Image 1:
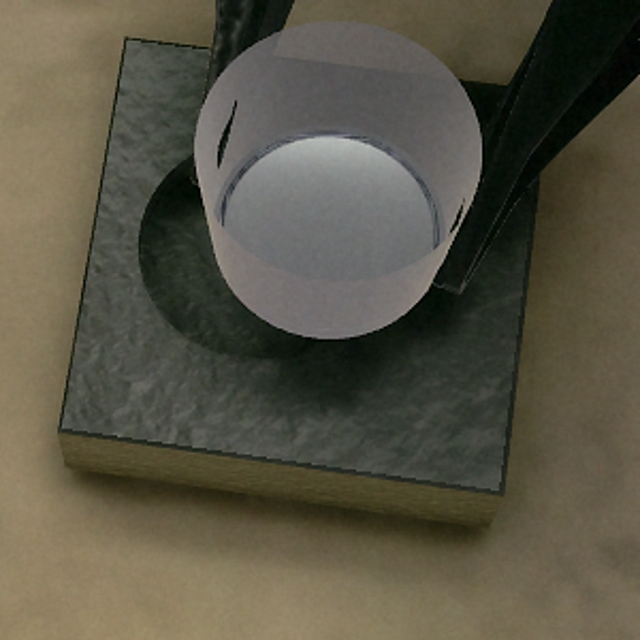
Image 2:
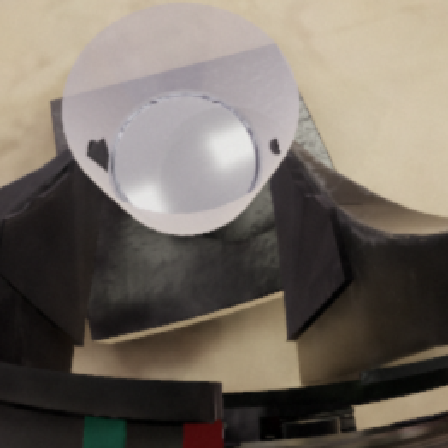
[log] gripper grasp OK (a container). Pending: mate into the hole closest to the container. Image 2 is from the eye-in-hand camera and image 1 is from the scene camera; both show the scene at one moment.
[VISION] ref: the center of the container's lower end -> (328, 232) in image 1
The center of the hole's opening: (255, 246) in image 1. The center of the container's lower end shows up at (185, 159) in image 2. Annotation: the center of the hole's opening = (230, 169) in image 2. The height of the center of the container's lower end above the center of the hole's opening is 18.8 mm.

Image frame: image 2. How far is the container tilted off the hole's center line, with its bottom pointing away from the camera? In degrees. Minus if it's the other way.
+3

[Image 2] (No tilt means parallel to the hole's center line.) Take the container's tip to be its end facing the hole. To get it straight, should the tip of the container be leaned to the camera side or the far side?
Lean it 3° to the camera side.

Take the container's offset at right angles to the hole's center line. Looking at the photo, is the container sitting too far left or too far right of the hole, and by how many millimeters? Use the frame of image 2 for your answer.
Too far left, 16.2 mm

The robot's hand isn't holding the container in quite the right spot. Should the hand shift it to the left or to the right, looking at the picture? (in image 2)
It should shift it to the right.

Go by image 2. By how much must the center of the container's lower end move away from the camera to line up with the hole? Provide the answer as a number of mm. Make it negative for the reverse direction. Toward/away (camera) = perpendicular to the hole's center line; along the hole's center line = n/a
+3.7

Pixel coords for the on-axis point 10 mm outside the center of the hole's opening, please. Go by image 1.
(256, 232)

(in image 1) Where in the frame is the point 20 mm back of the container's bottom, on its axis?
(332, 197)

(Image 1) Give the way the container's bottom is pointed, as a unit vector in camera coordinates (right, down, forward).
[0.04, 0.35, 0.94]

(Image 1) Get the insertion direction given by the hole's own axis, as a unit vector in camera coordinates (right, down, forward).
[0.04, 0.30, 0.95]

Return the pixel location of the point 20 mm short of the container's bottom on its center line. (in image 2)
(182, 136)

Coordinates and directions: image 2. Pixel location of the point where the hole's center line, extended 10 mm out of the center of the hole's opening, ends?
(231, 159)

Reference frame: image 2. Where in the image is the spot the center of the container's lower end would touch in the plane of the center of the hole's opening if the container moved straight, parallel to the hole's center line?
(187, 179)

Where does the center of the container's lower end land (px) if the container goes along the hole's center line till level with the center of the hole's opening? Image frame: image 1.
(324, 259)

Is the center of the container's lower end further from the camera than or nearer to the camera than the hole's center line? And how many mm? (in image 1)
1.8 mm nearer

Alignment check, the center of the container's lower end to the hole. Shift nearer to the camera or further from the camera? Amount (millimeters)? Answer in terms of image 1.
1.8 mm further
